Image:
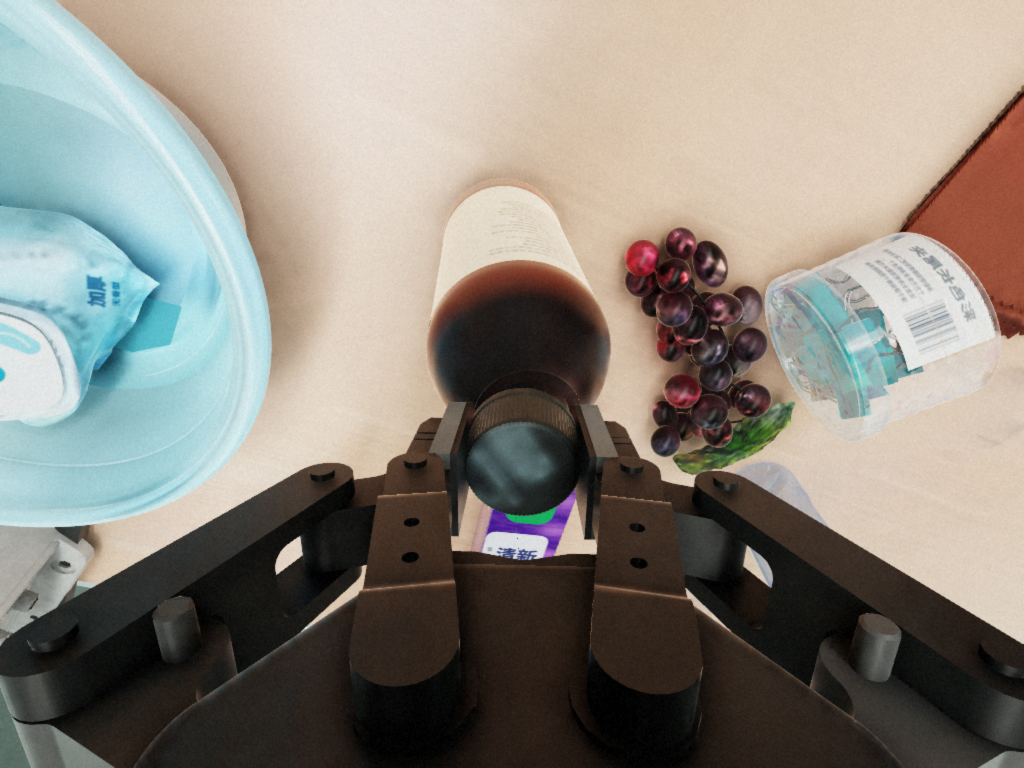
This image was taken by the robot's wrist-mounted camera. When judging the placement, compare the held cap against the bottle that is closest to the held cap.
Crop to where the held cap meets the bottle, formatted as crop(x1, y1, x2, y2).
crop(430, 300, 640, 510)
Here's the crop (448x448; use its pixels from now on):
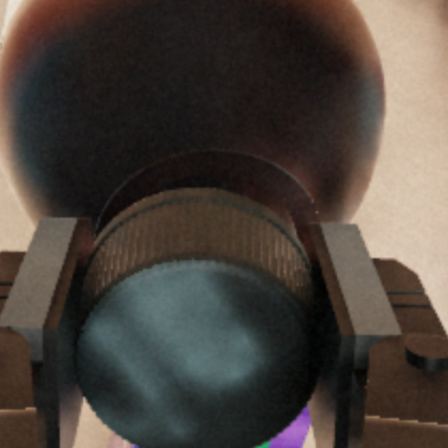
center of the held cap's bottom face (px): [197, 290]
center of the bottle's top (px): [208, 248]
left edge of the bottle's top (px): [94, 264]
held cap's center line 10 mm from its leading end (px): [197, 331]
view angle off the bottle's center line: 37°

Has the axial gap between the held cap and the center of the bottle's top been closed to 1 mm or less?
no
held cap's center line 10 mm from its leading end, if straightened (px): [203, 340]
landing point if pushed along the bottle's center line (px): [192, 249]
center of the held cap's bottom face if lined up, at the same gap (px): [214, 290]

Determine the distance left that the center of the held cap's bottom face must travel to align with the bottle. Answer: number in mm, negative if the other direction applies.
-2

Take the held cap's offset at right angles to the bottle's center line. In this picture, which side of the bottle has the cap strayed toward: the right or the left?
It has strayed toward the left.

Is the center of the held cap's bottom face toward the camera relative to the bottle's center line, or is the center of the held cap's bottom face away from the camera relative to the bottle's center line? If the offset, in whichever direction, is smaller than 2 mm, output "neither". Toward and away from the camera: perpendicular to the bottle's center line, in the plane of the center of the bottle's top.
neither

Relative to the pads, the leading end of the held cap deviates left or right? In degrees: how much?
0°

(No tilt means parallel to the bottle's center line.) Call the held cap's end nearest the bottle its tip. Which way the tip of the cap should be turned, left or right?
It should be turned to the left.

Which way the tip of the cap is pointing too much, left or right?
It points too much to the right.

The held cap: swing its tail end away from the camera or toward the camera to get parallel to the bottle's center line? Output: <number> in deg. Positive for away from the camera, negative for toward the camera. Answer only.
8
